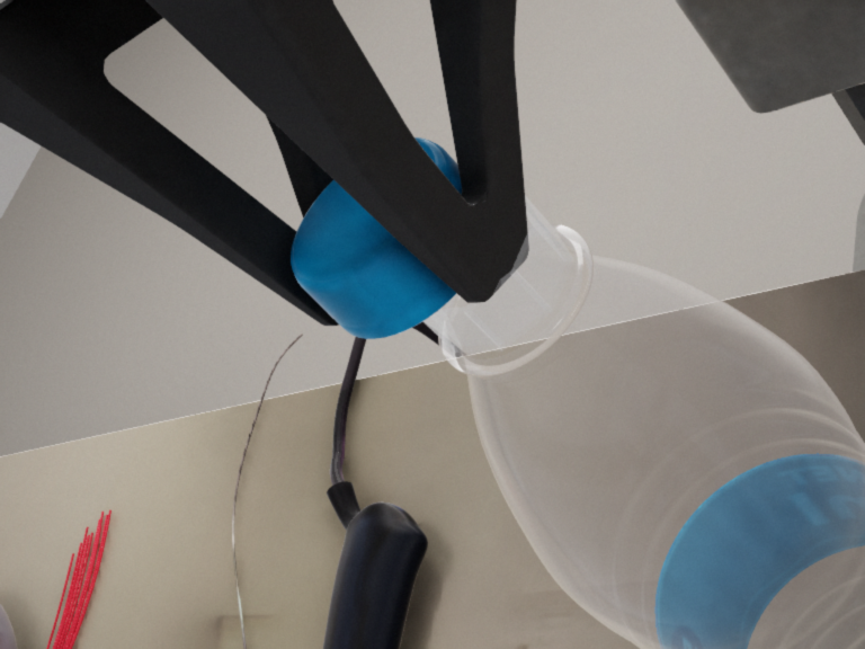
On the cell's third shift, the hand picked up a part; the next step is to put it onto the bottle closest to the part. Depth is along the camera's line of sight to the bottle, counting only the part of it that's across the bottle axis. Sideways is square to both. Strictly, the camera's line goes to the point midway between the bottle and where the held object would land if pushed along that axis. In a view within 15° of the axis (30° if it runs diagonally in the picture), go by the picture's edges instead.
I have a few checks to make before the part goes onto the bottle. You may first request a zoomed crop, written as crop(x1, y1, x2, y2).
crop(200, 80, 620, 500)
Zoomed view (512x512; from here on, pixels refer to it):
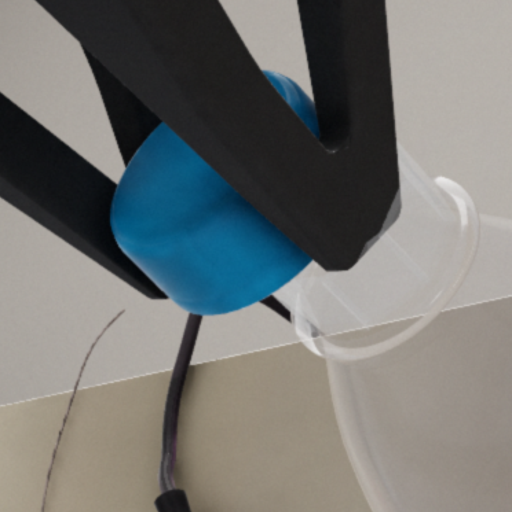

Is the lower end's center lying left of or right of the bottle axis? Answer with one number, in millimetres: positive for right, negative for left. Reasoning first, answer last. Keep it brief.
Lower end at (261, 221), bottle at (328, 211)
Gap along the axis ≈ 2.1 mm
Pushed straight on, it lands at (270, 230)
Its miss has a component of 54.9 px left
Scale that way ≈ 7.31 px/mm
Offset = 54.9 / 7.31 = 7.5 mm
Answer: -7.5

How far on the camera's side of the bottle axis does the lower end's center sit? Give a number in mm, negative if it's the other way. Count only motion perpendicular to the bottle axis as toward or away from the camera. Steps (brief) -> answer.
Lower end at (261, 221), bottle at (328, 211)
Gap along the axis ≈ 2.1 mm
Pushed straight on, it lands at (270, 230)
Its miss has a component of 26.6 px farther from the camera
Scale that way ≈ 3.99 px/mm
Offset = 26.6 / 3.99 = 6.7 mm
Answer: -6.7

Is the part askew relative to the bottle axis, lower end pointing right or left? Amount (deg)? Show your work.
Lower end at (261, 221)
10 mm back along its center line: (217, 175)
If it were straight, that would be at (216, 177)
The difference has a component of 1.5 px right
At about 7.43 px/mm, that's 1.5 / 7.43 = 0.2 mm
Its back end leans asin(0.2 / 10) = 1° that way, so its lower end points left
Answer: 1 deg left

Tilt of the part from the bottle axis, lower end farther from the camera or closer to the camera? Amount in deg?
1 deg closer

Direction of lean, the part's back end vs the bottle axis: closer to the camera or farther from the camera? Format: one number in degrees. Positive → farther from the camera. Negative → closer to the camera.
1

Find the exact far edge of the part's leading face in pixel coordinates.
(222, 179)

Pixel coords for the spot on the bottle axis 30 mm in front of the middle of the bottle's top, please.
(189, 66)

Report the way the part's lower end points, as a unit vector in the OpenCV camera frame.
[0.58, 0.59, 0.55]

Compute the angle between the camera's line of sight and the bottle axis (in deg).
56
